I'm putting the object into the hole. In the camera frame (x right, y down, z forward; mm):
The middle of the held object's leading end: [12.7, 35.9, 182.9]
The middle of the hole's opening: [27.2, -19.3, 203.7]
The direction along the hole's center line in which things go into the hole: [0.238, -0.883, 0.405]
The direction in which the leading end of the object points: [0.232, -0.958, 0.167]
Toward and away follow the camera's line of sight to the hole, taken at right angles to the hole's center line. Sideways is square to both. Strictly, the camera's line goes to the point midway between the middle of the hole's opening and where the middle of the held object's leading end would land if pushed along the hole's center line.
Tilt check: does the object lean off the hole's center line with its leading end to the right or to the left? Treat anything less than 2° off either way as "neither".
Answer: neither

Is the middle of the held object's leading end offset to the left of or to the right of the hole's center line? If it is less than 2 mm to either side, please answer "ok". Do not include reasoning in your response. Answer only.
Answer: ok

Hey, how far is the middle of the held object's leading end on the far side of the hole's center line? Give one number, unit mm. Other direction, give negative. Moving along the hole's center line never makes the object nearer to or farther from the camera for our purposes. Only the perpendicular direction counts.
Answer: +4.2

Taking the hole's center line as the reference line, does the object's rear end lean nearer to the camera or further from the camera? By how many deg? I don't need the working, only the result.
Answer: 14° further
